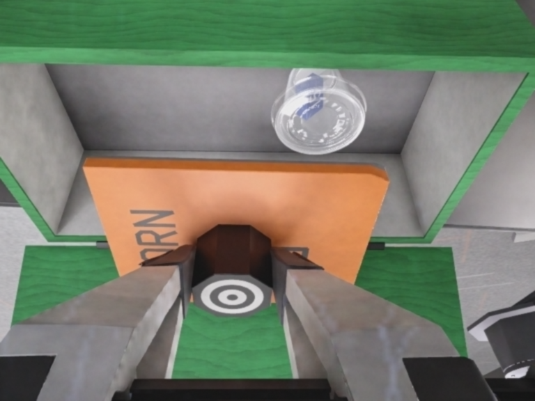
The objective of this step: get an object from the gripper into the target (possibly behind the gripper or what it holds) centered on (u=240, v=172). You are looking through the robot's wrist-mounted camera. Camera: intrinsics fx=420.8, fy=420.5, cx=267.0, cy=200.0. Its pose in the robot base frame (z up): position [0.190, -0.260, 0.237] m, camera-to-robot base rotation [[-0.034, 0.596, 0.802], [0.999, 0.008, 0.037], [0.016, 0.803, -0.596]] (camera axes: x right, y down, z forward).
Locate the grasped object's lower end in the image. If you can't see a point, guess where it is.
(240, 232)

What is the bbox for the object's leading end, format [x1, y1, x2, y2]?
[89, 153, 386, 287]

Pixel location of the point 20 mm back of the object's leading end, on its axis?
(238, 273)

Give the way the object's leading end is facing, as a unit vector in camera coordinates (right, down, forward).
[-0.02, -0.71, 0.70]

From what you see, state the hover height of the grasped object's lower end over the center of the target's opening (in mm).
30.3

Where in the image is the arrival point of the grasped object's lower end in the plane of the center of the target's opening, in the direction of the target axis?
(241, 175)

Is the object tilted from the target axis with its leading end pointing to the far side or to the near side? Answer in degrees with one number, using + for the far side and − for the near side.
+8

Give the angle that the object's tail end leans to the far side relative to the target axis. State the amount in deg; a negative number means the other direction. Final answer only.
-8

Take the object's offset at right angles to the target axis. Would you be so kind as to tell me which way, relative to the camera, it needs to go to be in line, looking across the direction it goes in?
Toward the camera

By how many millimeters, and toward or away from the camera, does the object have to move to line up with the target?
1.8 mm toward the camera.

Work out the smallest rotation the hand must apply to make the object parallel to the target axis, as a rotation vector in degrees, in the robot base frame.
[0, 8, 0]

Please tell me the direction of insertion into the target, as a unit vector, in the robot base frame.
[0.00, 0.00, -1.00]

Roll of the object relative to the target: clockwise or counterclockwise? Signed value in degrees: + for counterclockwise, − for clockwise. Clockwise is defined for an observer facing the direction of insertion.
-1

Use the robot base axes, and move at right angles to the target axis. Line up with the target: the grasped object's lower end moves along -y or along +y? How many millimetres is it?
0.4 mm -y

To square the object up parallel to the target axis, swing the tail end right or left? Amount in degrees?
0 deg

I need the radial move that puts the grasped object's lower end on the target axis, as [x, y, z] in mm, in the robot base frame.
[-1.8, -0.4, 0.0]
